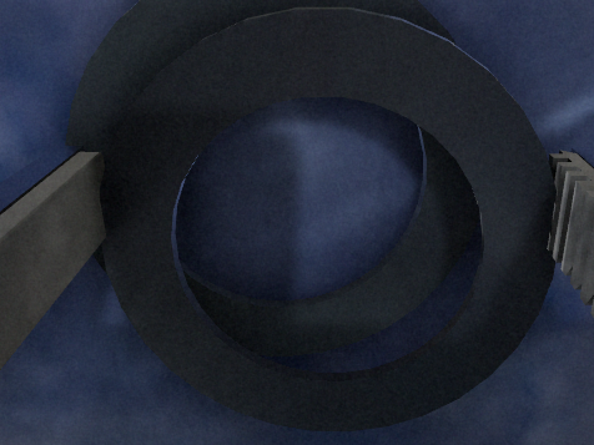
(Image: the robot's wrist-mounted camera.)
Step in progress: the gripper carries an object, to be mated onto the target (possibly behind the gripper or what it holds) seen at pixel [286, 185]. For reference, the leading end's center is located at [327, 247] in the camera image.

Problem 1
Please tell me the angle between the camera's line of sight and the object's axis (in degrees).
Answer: 25.1
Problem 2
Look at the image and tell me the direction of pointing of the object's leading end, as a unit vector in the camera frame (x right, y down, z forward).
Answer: [0.04, -0.49, 0.87]
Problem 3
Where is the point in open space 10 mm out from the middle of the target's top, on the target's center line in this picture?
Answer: [290, 211]
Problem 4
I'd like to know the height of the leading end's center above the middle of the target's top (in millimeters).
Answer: 11.4
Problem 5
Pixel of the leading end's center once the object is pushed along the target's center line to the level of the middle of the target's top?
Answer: [320, 215]
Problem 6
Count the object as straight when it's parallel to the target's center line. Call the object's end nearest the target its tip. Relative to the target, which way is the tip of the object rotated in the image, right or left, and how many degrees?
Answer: Right, 9.0 degrees
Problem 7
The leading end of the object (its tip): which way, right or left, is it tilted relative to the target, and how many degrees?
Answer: Right, 9.0°
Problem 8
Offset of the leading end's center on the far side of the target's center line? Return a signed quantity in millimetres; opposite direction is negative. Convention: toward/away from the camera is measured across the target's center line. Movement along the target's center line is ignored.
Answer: 6.1
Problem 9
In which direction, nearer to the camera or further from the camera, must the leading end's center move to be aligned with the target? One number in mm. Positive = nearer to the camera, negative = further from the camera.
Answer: 6.1
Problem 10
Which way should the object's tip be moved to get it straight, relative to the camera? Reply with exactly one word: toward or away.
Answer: toward
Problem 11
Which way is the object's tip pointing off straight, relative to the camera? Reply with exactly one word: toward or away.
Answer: away
